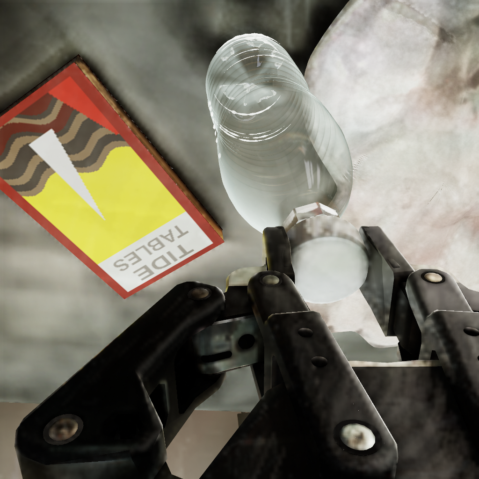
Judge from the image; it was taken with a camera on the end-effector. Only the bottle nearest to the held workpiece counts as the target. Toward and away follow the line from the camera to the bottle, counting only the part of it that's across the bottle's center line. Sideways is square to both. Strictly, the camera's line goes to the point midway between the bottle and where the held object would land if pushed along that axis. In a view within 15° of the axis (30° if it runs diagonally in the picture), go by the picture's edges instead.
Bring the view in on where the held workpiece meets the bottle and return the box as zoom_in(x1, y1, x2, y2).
zoom_in(240, 150, 410, 320)
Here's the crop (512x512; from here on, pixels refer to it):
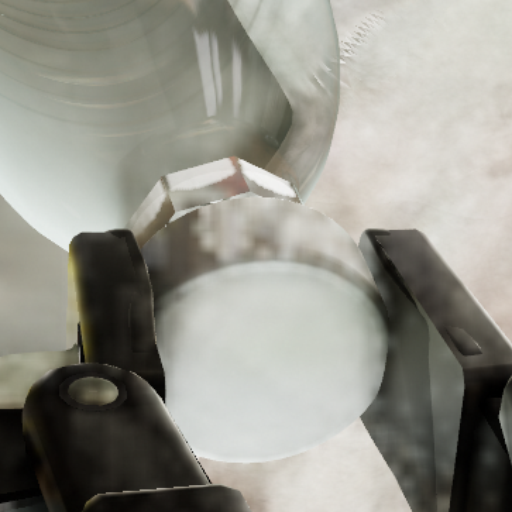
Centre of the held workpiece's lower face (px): [242, 305]
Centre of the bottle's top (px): [226, 272]
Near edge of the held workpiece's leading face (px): [202, 204]
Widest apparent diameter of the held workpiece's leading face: 258 px
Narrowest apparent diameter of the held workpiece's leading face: 205 px
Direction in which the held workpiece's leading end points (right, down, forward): [-0.03, -0.55, 0.84]
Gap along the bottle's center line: 16.2 mm
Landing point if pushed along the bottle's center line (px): [210, 225]

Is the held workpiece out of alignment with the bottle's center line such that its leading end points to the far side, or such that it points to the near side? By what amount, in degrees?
Far side, 5°

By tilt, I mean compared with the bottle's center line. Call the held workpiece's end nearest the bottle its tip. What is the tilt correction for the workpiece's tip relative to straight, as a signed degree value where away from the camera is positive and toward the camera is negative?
-5°

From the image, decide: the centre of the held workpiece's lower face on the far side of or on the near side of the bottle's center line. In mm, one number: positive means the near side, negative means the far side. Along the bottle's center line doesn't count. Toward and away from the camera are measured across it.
+8.0

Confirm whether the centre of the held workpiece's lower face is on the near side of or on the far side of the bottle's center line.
Near side

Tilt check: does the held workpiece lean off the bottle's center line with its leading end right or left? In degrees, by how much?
Right, 3°
